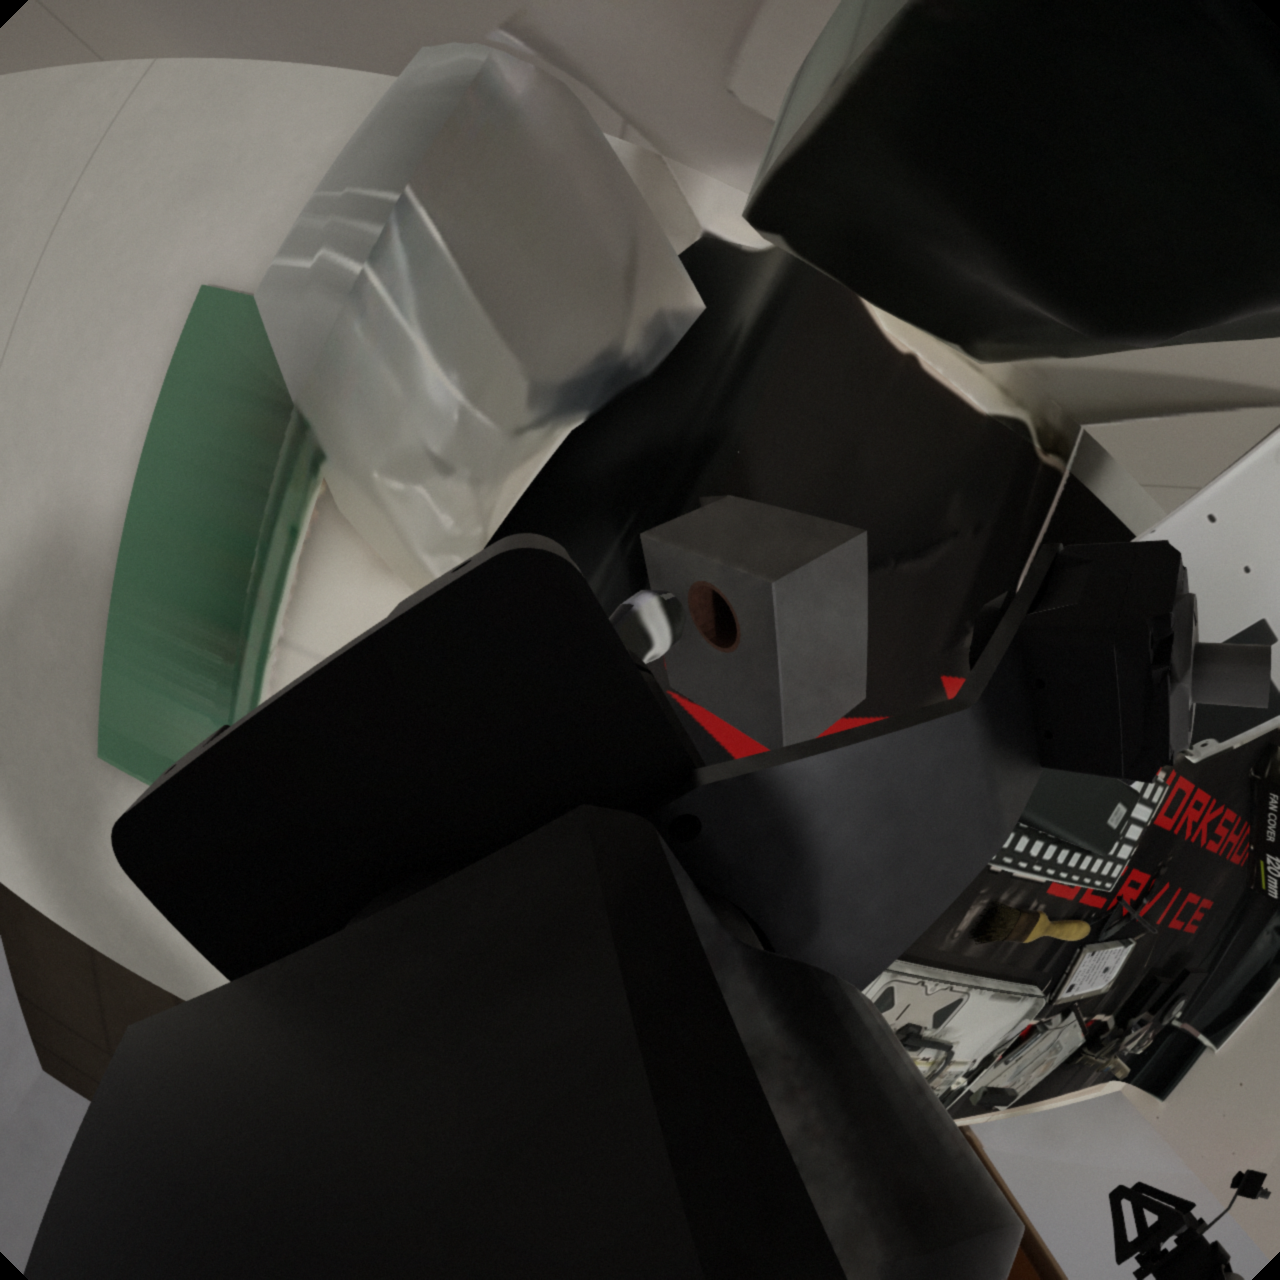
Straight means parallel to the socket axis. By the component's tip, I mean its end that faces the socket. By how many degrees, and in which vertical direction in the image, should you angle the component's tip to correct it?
9° down

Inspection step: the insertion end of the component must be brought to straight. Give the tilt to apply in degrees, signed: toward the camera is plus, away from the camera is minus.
6°

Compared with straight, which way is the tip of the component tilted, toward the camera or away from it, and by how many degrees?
Away from the camera, 6°

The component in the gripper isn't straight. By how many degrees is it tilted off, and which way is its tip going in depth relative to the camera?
6°, tip away from the camera

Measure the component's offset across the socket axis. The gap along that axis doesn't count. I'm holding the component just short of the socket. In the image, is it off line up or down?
up
